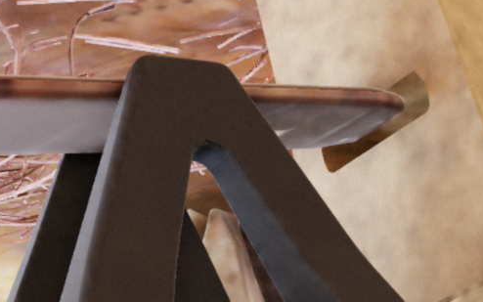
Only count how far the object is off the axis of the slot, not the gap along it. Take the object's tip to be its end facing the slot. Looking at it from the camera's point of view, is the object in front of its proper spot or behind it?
front
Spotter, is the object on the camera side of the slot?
Yes
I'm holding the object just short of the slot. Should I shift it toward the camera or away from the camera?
I should shift it away from the camera.
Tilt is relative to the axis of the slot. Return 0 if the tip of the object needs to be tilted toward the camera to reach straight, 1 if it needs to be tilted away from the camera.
1
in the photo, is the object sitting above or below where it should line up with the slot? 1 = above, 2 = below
1
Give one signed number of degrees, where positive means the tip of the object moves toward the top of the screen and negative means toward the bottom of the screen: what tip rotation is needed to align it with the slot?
-6
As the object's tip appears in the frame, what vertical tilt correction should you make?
Tip tilted down
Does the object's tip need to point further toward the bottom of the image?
Yes
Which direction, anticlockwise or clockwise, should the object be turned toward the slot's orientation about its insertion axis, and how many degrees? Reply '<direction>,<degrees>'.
anticlockwise,6
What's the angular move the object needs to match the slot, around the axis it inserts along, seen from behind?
6 degrees counterclockwise
